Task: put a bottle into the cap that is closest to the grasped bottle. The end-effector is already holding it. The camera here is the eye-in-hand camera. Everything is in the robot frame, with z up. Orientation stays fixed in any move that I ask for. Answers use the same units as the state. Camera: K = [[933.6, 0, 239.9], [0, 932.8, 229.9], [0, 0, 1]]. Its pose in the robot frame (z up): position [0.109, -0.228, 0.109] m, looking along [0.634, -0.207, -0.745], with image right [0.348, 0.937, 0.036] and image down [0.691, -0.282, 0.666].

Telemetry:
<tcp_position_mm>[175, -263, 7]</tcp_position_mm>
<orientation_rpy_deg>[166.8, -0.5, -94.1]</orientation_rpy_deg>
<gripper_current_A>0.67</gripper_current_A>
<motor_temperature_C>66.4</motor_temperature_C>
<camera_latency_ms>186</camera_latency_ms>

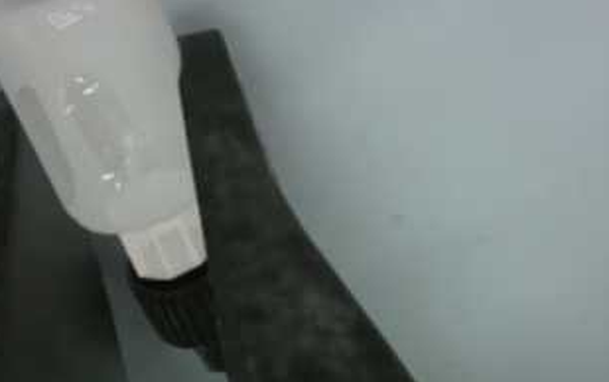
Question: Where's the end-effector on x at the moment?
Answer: 175
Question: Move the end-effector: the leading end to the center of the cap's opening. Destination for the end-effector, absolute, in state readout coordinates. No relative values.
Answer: [181, -265, 1]
